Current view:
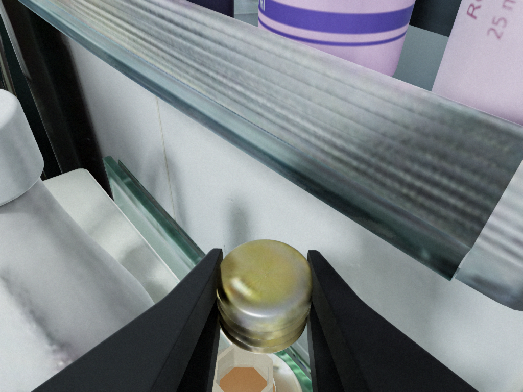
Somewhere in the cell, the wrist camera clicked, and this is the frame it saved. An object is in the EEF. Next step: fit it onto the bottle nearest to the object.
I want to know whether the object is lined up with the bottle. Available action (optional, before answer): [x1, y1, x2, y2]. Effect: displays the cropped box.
[160, 212, 340, 392]
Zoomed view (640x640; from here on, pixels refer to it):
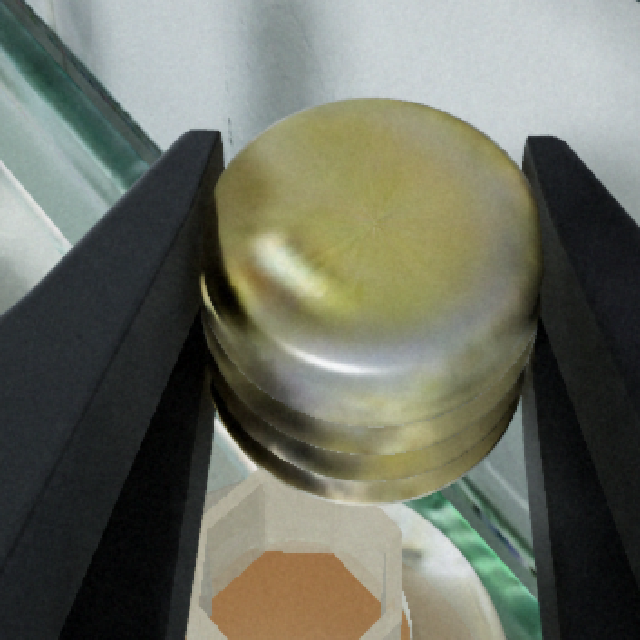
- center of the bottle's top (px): [294, 569]
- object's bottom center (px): [365, 347]
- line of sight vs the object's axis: 29°
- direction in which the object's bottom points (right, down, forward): [-0.02, 0.71, 0.70]
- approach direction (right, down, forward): [-0.03, 0.76, 0.65]
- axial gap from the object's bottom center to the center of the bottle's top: 27 mm
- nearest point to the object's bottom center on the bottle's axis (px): [295, 412]
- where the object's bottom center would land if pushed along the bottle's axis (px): [355, 507]
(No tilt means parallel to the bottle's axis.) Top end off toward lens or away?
toward
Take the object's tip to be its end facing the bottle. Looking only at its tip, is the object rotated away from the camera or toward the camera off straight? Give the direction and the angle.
Away from the camera, 4°
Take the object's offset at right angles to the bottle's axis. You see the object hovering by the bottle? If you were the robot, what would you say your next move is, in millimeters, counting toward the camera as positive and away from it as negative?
+6 mm
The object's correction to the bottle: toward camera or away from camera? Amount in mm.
Toward camera, 6 mm.
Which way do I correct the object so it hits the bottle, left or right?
left
